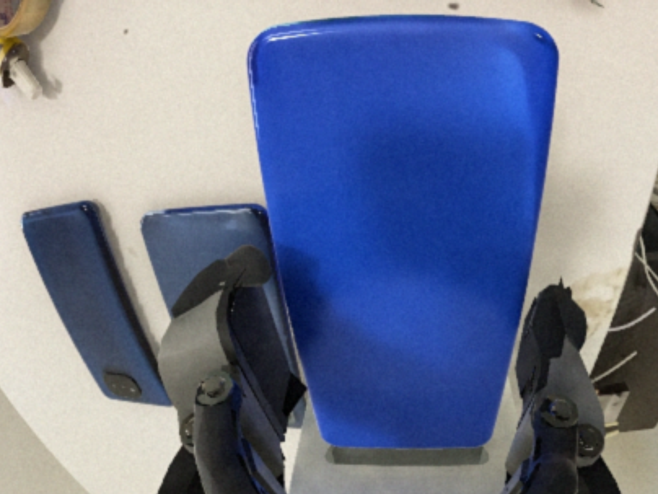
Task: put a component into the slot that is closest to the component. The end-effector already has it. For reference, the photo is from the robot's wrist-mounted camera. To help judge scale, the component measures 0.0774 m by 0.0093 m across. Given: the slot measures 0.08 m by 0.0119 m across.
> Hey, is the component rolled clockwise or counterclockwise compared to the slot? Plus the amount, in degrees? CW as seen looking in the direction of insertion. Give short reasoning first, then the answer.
Across its leading end, its midline runs from [331, 442] to [480, 443]
Matched to the slot, that would run from [331, 443] to [480, 443]
So it's rolled about 1° clockwise
Answer: clockwise, 1 degree
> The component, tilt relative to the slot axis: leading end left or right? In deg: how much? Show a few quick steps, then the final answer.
Leading end at [406, 444]
50 mm back along its center line: [405, 369]
If it were straight, that would be at [406, 367]
The difference has a component of 1.7 px left
At about 2.72 px/mm, that's 1.7 / 2.72 = 0.6 mm
Its back end leans asin(0.6 / 50) = 1° that way, so its leading end points right
Answer: right, 1 degree
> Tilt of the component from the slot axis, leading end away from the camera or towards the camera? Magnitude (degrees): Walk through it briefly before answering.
If it were straight, the component would be seen about 35° from end-on
It's seen about 33° from end-on
Its back end leans 35 - 33 = 2° towards the camera, so its leading end points away from the camera
Answer: away, 2 degrees
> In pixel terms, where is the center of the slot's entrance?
[407, 455]
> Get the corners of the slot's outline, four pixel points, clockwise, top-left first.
[327, 443], [487, 444], [490, 464], [323, 463]
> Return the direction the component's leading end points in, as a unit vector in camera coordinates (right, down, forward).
[0.00, 0.79, 0.62]
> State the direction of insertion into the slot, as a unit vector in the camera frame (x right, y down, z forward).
[-0.01, 0.80, 0.60]
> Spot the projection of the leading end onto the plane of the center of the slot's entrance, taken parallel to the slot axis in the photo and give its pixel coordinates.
[406, 458]
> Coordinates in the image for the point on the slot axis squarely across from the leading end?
[407, 441]
